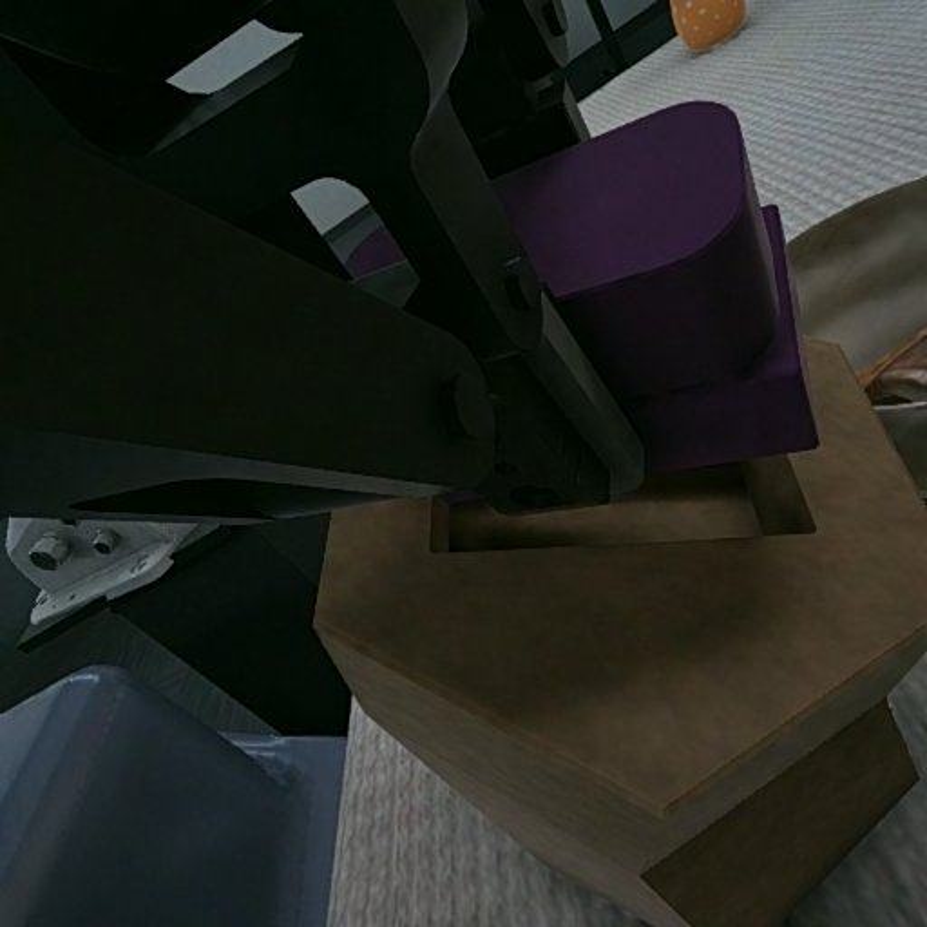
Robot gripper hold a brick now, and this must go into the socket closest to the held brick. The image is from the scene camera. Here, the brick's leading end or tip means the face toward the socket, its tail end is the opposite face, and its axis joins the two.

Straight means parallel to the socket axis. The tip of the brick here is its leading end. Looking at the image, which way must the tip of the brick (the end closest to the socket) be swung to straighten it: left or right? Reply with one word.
left
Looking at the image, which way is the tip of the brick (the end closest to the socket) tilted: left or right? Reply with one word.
right
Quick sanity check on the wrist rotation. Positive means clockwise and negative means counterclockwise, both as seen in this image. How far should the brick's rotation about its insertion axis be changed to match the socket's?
-10°
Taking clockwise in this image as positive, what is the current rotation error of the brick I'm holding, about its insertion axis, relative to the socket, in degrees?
+10°
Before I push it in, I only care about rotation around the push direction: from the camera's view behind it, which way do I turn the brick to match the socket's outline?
Counterclockwise
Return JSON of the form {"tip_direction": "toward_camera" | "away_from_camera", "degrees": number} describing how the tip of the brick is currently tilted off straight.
{"tip_direction": "away_from_camera", "degrees": 11}
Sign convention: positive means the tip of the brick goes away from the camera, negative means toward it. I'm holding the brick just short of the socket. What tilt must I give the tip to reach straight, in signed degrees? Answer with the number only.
-11
